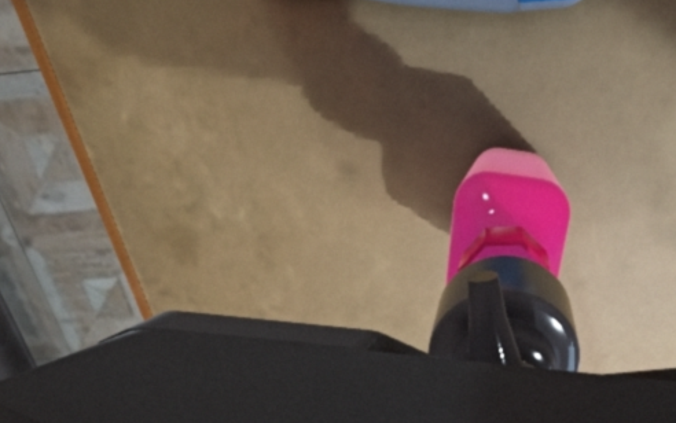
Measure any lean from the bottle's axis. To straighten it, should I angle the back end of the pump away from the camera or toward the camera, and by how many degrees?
Toward the camera, 5.5 degrees
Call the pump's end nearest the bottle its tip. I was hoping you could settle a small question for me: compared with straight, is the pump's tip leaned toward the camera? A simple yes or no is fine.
Yes
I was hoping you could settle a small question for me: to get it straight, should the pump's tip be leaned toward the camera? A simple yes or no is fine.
No
